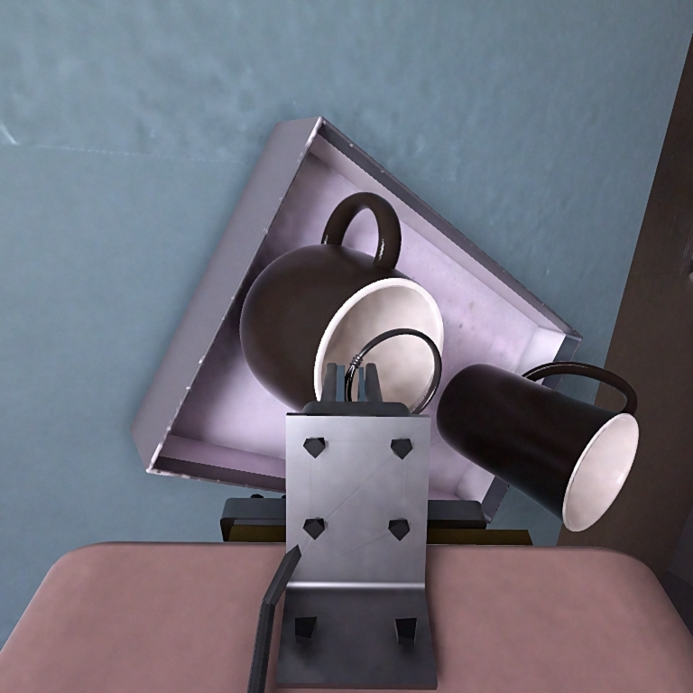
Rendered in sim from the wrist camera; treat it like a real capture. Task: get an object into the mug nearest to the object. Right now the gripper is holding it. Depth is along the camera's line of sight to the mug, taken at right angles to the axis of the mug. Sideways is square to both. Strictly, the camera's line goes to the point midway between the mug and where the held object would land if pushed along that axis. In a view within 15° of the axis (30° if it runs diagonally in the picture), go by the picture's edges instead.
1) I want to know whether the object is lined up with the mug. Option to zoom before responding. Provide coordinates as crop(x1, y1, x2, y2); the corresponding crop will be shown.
crop(190, 240, 520, 570)
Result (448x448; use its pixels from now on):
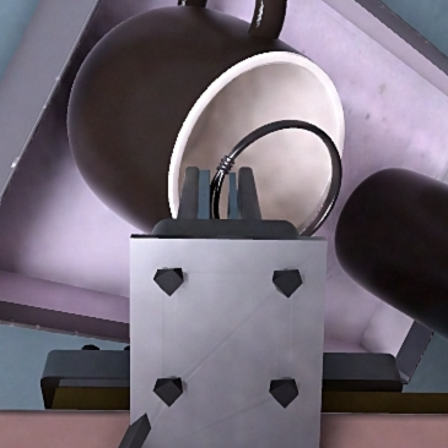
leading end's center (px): (272, 189)
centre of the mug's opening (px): (265, 163)
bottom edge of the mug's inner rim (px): (217, 253)
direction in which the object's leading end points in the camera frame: [-0.45, -0.37, 0.82]
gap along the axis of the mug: 10 mm
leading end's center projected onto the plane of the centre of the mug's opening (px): (250, 178)
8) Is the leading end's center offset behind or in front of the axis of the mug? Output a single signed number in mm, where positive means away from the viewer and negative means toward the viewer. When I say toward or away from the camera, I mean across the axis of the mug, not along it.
-3
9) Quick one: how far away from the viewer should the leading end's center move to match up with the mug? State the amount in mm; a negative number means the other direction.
+3
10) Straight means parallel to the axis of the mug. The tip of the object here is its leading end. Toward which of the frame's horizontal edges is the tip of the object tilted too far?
Toward the top edge
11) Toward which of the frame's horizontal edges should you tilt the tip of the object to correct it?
Toward the bottom edge
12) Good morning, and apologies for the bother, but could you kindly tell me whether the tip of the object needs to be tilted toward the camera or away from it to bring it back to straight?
Toward
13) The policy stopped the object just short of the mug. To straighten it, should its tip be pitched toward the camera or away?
Its tip should be pitched toward the camera.
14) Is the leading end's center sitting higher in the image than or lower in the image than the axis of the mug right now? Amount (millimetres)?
lower, 6 mm
